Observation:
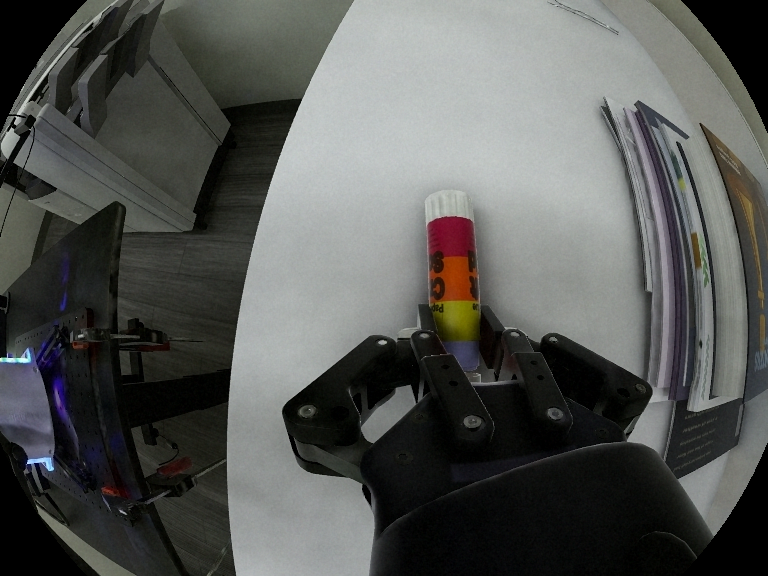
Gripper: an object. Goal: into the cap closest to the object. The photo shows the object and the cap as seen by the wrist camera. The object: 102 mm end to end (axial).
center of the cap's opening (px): [455, 375]
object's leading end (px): [455, 369]
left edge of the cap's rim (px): [431, 375]
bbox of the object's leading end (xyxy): [433, 367, 477, 371]
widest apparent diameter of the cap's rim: 48 px
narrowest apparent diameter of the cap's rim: 5 px
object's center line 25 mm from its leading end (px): [455, 325]
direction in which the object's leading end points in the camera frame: [-0.01, 0.98, -0.19]
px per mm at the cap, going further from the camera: 0.2
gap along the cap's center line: 3.3 mm
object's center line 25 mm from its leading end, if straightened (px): [455, 325]
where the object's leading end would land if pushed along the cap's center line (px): [455, 375]
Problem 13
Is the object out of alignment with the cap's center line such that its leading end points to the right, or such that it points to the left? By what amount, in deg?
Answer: 0°
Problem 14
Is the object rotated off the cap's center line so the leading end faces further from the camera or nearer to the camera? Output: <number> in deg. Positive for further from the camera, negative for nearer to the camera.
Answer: 0
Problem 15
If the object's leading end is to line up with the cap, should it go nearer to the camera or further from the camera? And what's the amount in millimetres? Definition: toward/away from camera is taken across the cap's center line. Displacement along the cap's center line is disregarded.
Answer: Unclear from this view: probably between 14.0 mm nearer and 8.0 mm further. A closer look or another angle would help.
